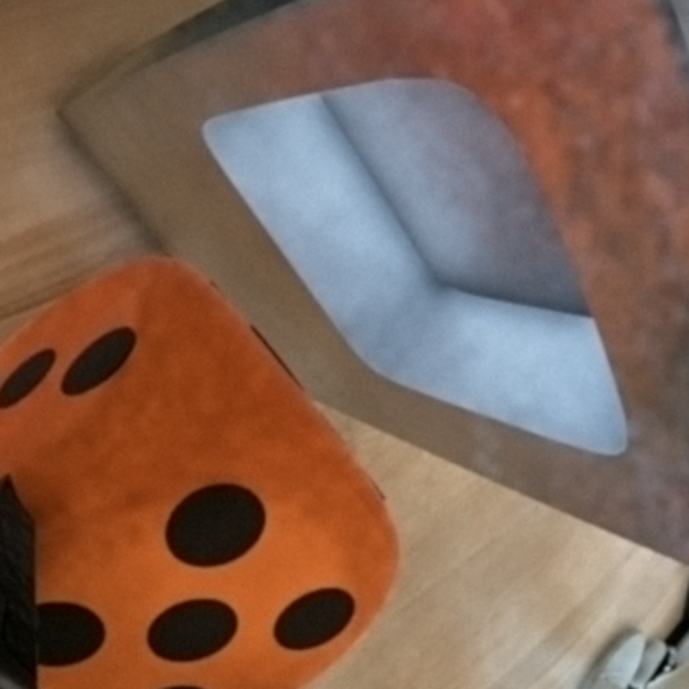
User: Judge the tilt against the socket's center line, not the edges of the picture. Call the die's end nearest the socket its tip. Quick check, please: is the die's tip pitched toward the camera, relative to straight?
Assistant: Yes

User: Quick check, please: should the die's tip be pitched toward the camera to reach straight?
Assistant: No

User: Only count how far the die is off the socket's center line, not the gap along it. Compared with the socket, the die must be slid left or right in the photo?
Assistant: Right

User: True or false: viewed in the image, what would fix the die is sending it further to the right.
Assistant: True

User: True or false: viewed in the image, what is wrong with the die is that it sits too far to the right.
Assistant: False

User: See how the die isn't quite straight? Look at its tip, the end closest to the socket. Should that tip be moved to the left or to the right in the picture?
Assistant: Left

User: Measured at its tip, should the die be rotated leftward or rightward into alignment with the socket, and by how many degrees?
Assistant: Leftward, 9°

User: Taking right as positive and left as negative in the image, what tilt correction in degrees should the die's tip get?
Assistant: -9°

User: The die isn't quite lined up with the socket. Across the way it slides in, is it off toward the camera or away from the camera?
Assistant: away

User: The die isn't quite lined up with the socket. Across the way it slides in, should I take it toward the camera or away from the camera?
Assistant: toward

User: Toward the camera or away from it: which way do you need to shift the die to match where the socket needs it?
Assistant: Toward
